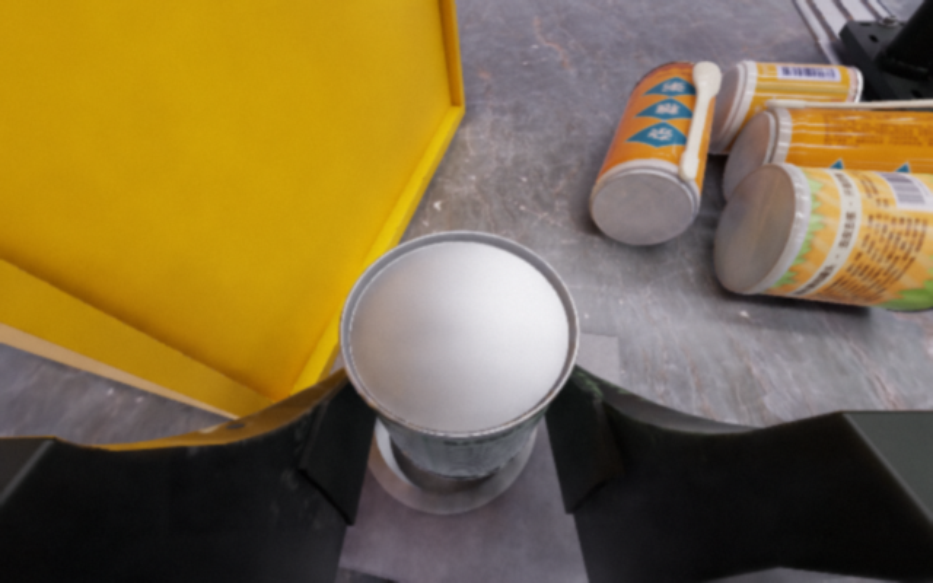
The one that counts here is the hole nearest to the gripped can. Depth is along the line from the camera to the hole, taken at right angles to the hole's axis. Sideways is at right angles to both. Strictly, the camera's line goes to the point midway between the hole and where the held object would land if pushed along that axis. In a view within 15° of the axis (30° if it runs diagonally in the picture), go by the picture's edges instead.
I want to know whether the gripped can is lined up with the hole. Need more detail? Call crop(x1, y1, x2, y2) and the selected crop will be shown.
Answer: crop(300, 233, 650, 583)
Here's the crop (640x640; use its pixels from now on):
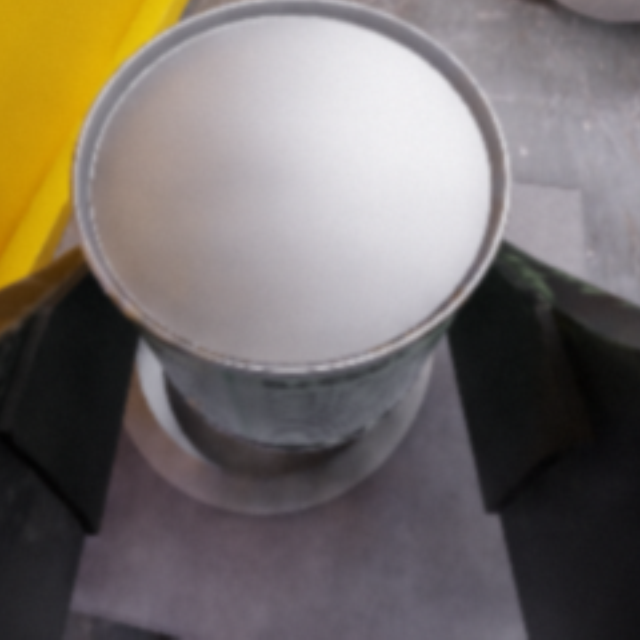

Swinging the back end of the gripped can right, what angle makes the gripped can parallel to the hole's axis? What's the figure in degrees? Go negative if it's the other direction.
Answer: -6

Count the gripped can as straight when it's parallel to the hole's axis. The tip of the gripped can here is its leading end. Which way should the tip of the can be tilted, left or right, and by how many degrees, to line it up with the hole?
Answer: Right, 6 degrees

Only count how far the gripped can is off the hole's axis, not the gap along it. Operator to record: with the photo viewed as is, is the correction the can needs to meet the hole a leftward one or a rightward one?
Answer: Leftward

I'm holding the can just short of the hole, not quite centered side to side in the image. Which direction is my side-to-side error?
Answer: Rightward.

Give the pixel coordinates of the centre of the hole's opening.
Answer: (269, 320)

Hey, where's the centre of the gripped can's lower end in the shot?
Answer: (294, 294)

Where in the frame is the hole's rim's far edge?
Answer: (226, 207)

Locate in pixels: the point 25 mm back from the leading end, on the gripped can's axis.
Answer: (293, 251)

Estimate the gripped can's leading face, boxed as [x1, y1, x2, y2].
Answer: [153, 175, 434, 450]

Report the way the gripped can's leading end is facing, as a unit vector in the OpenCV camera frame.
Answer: [-0.01, 0.60, 0.80]

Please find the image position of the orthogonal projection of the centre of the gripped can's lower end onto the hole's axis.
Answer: (259, 299)
